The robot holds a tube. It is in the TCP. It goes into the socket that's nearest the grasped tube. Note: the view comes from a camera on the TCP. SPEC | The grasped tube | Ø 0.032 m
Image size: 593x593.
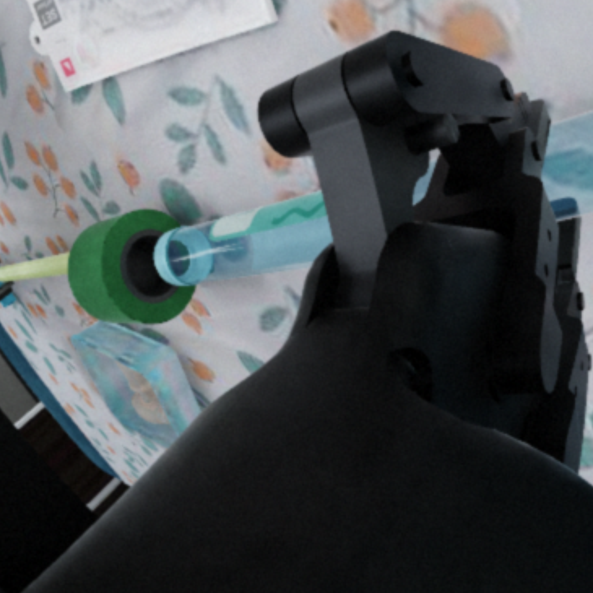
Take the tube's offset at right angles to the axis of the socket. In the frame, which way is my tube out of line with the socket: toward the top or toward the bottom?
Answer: top
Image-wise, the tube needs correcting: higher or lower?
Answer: Lower
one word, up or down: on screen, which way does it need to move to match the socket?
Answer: down
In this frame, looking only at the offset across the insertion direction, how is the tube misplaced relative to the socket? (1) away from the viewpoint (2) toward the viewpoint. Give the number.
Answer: 1
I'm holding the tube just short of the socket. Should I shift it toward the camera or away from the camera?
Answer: I should shift it toward the camera.
